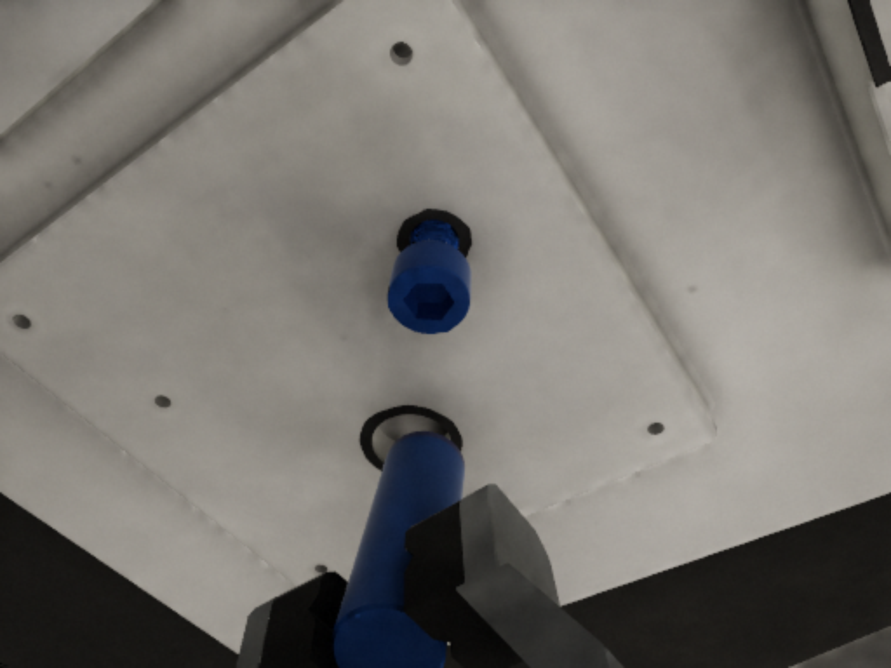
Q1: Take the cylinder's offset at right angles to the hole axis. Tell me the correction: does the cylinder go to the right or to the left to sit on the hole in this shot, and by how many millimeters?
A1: To the left, 3.2 millimeters
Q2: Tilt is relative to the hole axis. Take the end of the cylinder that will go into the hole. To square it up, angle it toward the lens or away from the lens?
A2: Toward the lens
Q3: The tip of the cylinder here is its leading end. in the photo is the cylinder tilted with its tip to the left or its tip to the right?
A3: right
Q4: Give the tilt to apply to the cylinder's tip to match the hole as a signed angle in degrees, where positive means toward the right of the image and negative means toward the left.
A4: -4°
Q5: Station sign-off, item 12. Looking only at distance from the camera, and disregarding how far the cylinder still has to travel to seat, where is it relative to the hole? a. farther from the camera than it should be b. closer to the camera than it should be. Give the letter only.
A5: b
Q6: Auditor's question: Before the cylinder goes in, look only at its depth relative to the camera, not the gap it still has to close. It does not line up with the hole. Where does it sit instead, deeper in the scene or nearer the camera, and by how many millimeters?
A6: Nearer the camera, 3.4 mm
